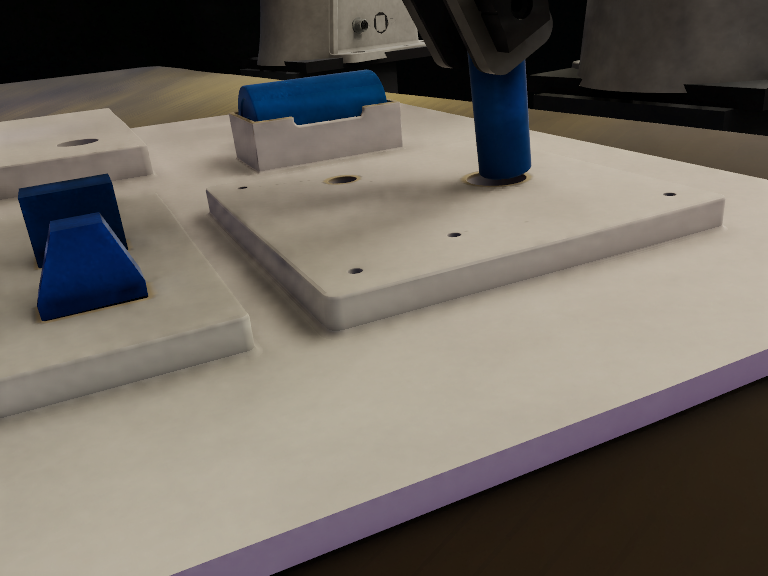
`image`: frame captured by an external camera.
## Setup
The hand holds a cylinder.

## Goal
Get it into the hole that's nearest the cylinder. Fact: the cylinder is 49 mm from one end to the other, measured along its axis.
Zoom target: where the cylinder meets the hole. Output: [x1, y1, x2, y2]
[410, 40, 590, 220]
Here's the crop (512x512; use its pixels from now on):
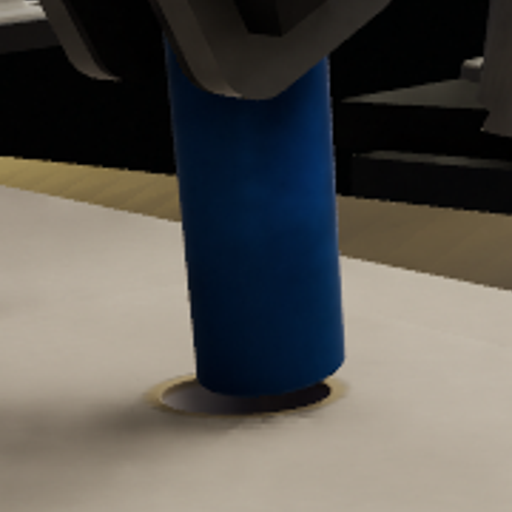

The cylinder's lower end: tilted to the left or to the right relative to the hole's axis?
Right

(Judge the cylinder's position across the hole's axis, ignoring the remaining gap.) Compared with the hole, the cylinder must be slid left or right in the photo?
Left

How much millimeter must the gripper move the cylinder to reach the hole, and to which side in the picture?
3 mm to the left

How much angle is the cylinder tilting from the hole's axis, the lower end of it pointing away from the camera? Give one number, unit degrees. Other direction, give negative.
+6

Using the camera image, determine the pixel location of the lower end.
(271, 373)

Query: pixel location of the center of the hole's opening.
(245, 392)

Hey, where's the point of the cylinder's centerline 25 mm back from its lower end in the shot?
(251, 132)

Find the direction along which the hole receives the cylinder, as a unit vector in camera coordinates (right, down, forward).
[0.08, 0.92, 0.39]

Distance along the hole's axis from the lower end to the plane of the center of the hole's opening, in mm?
3 mm

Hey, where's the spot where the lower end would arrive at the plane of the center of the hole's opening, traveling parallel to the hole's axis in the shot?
(271, 399)
